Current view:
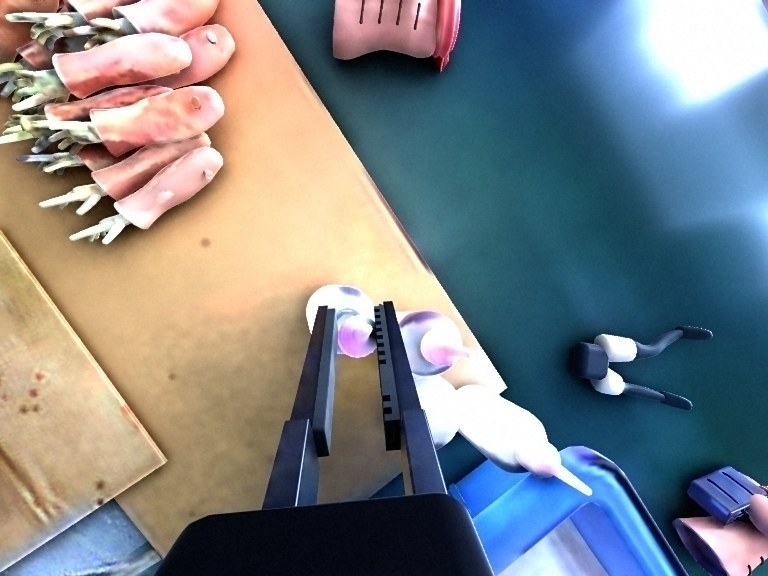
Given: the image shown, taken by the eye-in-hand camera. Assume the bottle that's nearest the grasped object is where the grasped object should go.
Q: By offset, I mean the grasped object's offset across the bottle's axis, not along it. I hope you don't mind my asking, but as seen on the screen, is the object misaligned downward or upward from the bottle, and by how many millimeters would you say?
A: Downward, 4.7 mm
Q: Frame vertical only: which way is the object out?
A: Toward the bottom
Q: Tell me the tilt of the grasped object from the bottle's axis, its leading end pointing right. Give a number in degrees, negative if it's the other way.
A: -1
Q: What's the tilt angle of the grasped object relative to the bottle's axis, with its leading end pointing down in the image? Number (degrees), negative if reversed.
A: +14
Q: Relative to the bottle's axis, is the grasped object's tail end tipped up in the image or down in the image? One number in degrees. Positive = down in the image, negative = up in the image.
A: -14
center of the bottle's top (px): [347, 325]
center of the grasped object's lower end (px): [356, 337]
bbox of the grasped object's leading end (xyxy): [337, 317, 376, 357]
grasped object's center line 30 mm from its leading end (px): [364, 329]
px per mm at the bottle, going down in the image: 2.3
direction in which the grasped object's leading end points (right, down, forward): [-0.17, 0.23, 0.96]
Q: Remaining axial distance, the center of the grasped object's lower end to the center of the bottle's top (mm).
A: Hard to tell when looking along the axis: probably 1 to 16 mm. A look from the side would settle it.
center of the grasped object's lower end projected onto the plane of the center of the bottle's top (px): [356, 335]
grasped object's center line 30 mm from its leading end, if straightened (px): [362, 351]
